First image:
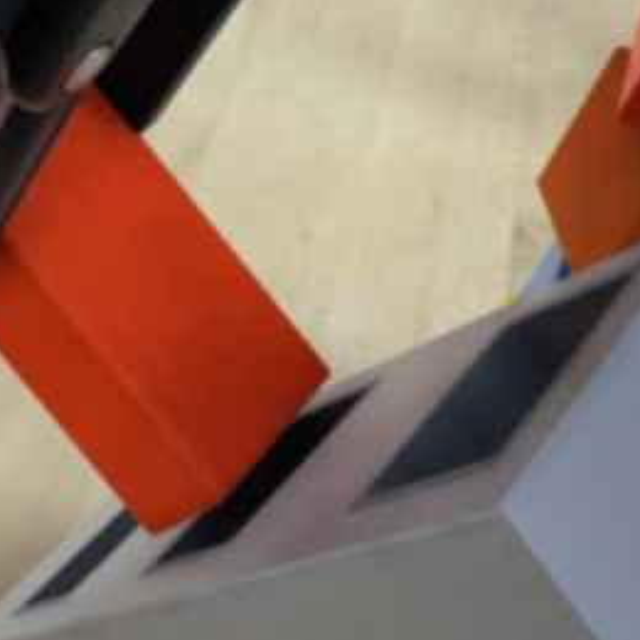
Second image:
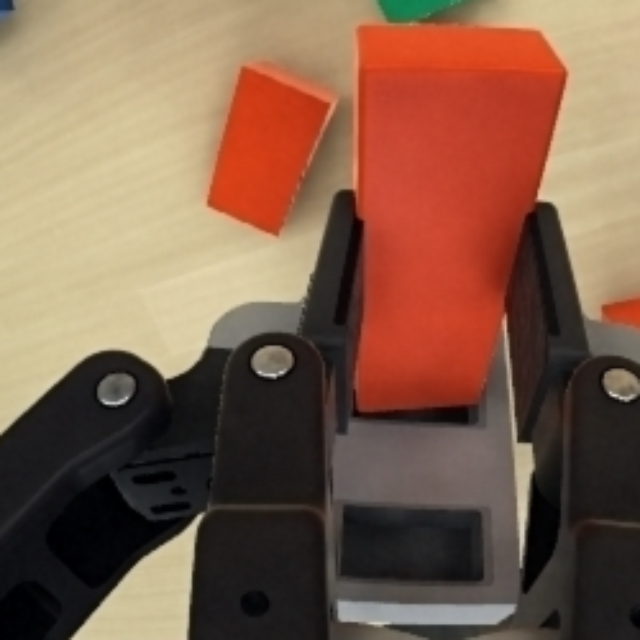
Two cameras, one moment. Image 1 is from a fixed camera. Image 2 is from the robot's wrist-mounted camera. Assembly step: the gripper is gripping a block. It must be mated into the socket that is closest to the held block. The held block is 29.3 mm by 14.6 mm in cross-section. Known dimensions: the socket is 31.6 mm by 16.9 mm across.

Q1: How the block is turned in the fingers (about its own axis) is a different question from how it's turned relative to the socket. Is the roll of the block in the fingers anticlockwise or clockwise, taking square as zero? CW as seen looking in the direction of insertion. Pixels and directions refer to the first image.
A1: Anticlockwise
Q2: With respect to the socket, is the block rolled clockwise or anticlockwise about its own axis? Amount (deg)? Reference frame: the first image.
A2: Anticlockwise, 7.6°
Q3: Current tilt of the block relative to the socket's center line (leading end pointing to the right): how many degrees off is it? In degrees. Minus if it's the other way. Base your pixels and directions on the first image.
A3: +1.7
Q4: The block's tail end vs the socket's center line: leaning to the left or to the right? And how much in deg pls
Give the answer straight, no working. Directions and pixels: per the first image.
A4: Left, 1.7°
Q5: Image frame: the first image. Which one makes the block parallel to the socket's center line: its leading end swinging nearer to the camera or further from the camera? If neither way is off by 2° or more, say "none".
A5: none
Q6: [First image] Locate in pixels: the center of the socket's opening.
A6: (264, 474)
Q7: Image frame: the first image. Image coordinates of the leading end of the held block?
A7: (246, 454)
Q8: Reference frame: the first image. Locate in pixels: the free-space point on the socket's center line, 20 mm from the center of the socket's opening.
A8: (166, 347)
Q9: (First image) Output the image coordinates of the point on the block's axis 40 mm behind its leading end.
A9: (41, 203)
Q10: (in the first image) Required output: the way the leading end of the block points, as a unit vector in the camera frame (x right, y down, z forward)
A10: [0.63, 0.77, 0.04]
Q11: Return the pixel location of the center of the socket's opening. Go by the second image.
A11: (414, 391)
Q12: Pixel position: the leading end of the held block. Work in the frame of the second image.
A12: (415, 384)
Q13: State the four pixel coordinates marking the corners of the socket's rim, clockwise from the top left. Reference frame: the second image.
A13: (354, 359), (475, 366), (478, 424), (349, 417)
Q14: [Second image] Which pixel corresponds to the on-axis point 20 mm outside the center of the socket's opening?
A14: (422, 347)
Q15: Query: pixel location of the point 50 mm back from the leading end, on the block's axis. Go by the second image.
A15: (435, 236)
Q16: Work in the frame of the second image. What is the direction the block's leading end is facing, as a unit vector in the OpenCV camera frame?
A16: [-0.06, 0.68, 0.73]
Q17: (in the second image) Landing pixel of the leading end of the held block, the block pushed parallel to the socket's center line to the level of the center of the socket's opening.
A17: (414, 391)
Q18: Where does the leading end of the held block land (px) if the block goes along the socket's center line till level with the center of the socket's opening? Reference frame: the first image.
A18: (262, 475)
